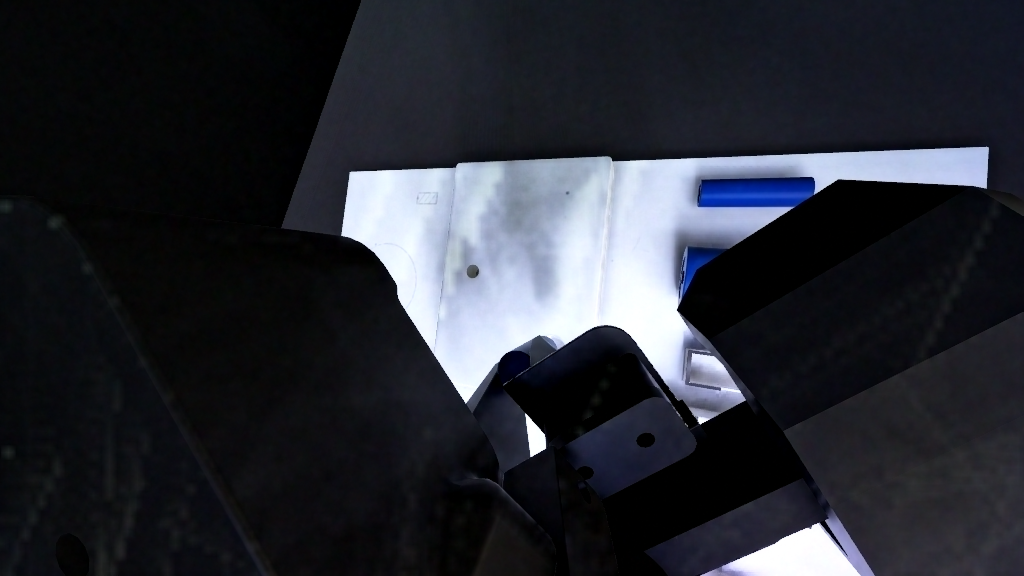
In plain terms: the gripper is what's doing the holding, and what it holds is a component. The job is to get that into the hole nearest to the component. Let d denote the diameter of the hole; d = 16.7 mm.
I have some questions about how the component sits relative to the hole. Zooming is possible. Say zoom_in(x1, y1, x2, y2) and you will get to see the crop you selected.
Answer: zoom_in(480, 270, 600, 390)
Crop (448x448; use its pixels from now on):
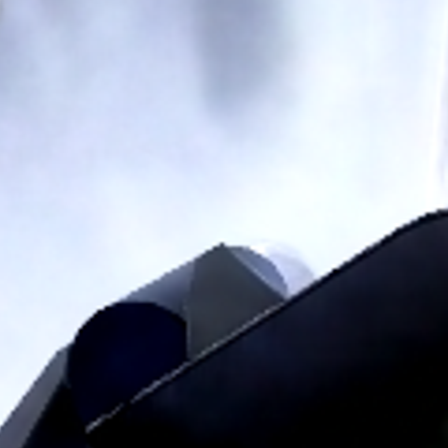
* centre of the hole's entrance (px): (267, 298)
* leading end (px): (233, 302)
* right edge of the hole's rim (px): (319, 300)
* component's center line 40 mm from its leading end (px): (157, 361)
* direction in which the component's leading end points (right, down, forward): [0.29, 0.01, 0.96]
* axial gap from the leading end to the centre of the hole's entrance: 30.4 mm
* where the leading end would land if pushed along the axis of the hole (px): (285, 286)
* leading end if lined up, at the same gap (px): (213, 316)
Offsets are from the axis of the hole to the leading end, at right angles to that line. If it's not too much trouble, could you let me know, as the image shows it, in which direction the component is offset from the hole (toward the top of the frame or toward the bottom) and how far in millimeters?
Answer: Toward the top of the frame, 2.1 mm
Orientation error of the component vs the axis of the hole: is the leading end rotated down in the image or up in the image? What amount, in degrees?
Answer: up, 4 deg
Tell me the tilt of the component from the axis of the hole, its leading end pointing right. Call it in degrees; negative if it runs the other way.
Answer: -4
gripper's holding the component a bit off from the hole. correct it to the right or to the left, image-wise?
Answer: to the left
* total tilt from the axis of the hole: 6 deg
